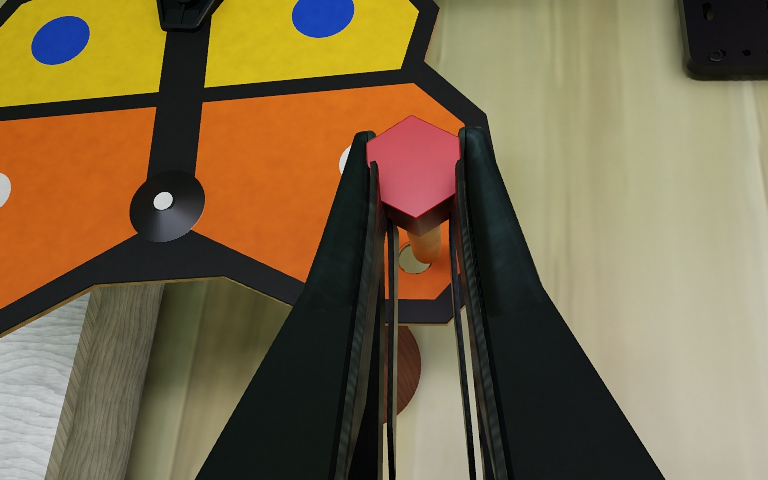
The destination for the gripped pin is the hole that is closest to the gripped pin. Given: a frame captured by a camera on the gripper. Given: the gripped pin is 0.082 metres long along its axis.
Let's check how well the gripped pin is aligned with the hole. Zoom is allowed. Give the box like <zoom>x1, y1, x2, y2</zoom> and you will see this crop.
<zoom>370, 150, 500, 280</zoom>
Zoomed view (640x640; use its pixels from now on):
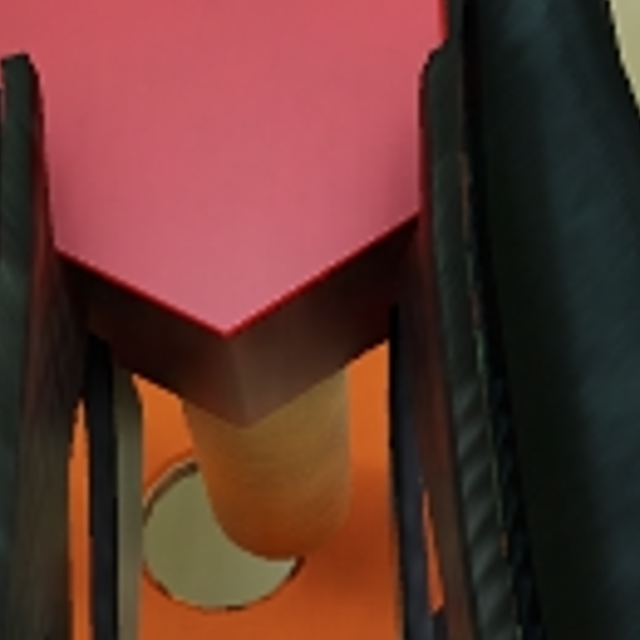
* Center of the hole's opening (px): [220, 527]
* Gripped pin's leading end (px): [280, 494]
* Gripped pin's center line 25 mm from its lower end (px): [267, 411]
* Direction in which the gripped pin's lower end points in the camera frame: [0.09, 0.18, 0.98]
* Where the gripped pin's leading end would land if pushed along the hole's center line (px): [284, 518]
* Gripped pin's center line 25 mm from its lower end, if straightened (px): [250, 304]
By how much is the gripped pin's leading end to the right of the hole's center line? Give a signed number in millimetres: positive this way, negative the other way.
4
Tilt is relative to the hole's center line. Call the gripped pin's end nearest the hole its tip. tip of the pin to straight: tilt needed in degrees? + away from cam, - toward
-13°
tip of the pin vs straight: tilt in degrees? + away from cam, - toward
+13°
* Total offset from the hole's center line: 4 mm
